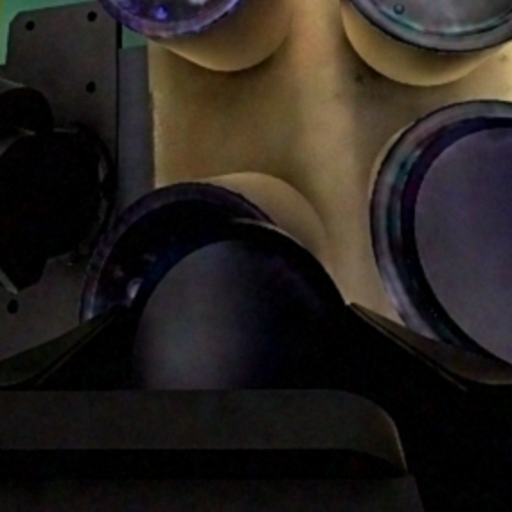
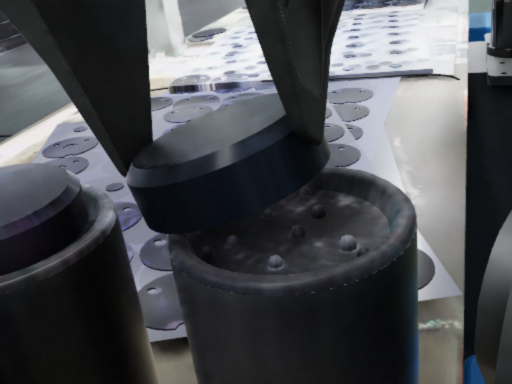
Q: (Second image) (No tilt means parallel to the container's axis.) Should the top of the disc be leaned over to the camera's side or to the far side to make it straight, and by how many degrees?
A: To the camera's side, 5 degrees.
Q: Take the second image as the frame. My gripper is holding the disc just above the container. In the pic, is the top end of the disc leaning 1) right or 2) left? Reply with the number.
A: 2
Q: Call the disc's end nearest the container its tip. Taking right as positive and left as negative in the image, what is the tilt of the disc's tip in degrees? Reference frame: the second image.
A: 13°
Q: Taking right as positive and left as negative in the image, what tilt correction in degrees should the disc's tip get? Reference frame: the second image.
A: -13°
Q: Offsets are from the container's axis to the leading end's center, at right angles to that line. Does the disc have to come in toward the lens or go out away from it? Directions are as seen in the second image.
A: in
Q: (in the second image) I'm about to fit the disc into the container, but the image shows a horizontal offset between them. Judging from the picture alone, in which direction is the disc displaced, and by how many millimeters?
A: Left, 13.8 mm.
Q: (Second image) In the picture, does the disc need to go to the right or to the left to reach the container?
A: It needs to go to the right.
